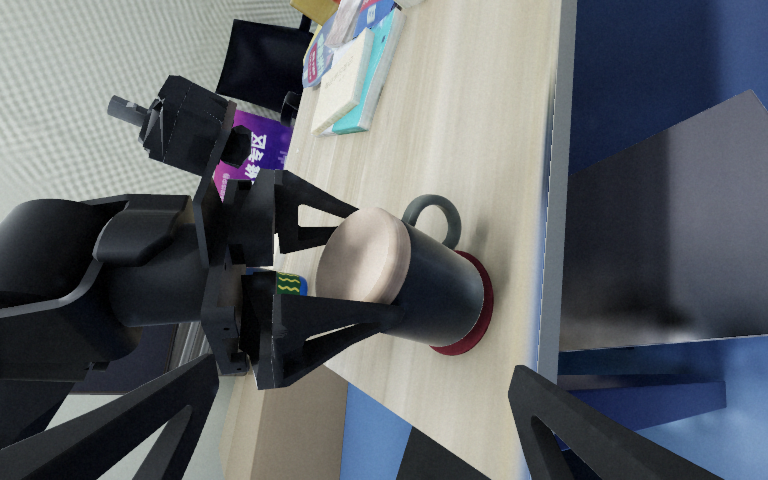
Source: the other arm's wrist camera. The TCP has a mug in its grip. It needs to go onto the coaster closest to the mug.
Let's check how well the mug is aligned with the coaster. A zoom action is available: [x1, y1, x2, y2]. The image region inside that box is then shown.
[270, 160, 570, 460]
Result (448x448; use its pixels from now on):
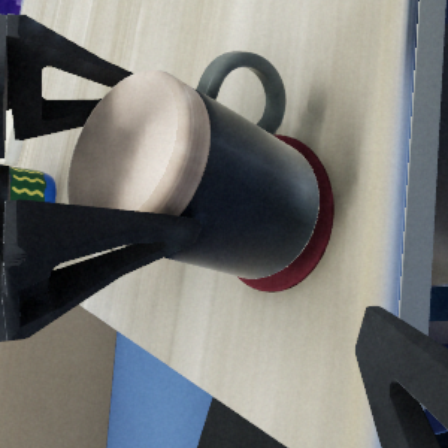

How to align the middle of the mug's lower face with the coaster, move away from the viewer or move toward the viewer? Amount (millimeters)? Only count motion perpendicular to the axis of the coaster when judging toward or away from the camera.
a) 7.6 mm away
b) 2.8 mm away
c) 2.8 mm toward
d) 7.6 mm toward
a

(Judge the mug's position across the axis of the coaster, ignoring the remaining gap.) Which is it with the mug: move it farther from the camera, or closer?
Move it farther from the camera, 7.6 mm.

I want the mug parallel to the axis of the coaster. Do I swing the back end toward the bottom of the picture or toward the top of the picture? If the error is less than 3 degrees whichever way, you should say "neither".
Down

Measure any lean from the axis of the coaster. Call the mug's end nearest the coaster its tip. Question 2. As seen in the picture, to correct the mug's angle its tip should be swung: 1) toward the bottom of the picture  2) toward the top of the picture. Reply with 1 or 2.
2

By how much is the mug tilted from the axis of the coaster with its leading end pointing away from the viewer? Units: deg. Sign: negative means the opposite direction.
8.4

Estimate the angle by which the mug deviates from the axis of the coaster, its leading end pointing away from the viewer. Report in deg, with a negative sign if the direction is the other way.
8.4

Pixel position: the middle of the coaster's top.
(265, 209)

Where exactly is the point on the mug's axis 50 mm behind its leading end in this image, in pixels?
(200, 182)

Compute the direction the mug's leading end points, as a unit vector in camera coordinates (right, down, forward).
[0.68, 0.37, 0.63]

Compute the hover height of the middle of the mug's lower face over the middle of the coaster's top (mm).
15.2 mm

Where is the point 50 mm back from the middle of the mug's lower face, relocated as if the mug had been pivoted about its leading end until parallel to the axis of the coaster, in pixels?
(188, 194)

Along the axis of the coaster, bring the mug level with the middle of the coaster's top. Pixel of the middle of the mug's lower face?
(274, 210)

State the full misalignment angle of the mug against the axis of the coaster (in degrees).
11.5 degrees
